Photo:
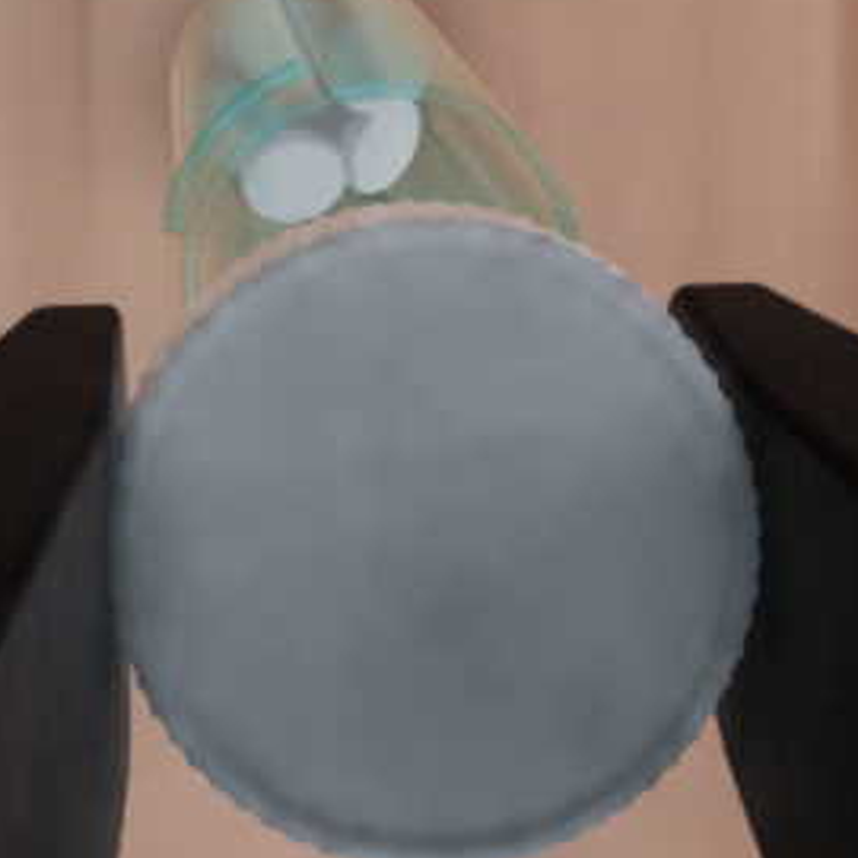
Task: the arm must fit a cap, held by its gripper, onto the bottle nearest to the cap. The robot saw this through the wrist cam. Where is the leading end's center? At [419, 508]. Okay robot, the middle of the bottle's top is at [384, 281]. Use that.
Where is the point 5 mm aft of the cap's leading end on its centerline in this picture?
[431, 537]

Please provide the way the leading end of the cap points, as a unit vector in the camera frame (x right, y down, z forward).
[-0.01, 0.00, 1.00]

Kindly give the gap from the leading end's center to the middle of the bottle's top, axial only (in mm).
32.4 mm

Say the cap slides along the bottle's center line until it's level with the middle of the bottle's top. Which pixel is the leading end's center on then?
[350, 298]

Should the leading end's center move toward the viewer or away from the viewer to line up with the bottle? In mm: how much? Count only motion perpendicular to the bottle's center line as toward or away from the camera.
toward, 0.3 mm

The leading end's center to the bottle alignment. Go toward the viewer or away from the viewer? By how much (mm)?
toward, 0.3 mm

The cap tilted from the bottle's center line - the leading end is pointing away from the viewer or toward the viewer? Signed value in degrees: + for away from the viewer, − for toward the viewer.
8
